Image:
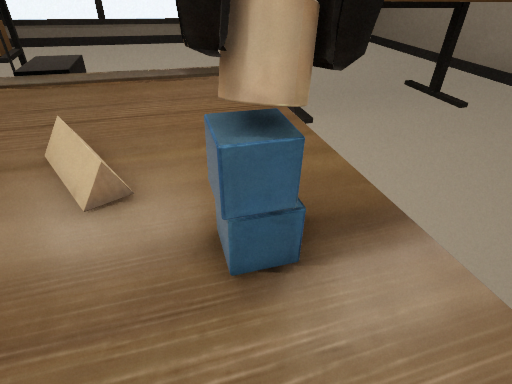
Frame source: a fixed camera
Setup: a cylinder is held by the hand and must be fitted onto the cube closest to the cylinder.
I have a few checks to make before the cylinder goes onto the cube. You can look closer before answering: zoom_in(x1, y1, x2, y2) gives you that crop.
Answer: zoom_in(130, 0, 400, 270)
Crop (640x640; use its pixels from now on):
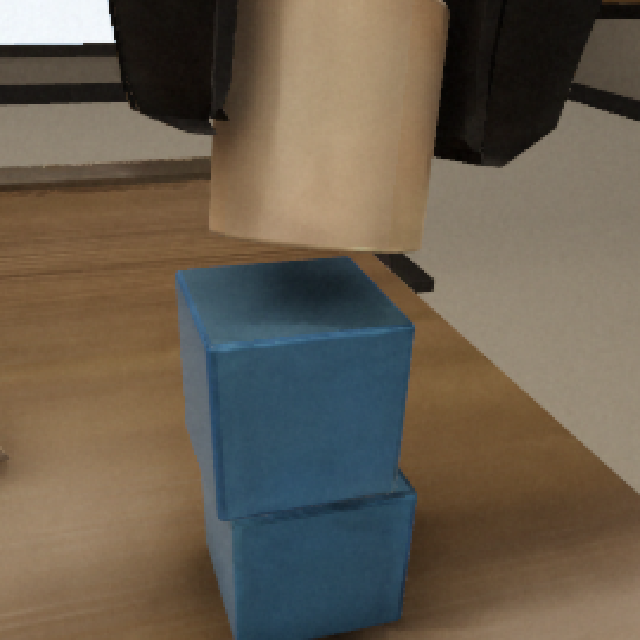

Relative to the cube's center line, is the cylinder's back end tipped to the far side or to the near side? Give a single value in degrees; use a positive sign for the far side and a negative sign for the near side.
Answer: 14

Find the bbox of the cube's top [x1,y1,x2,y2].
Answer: [171, 254, 421, 348]

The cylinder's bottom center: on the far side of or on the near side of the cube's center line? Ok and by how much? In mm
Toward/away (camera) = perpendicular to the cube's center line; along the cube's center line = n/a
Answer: 1 mm to the far side

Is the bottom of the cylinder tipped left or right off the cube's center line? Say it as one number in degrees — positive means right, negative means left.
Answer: -3

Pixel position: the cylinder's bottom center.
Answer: (315, 240)

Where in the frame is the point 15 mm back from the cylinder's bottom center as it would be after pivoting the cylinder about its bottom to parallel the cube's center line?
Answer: (319, 125)

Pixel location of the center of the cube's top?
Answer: (287, 295)

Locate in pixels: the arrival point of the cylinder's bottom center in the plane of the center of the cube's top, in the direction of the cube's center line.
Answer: (313, 292)

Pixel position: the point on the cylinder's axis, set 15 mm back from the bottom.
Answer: (324, 123)

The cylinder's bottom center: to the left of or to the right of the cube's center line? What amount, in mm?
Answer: 4 mm right

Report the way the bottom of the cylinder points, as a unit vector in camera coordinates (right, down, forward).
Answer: [-0.08, 0.94, 0.34]

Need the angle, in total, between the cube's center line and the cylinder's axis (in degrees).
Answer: 14
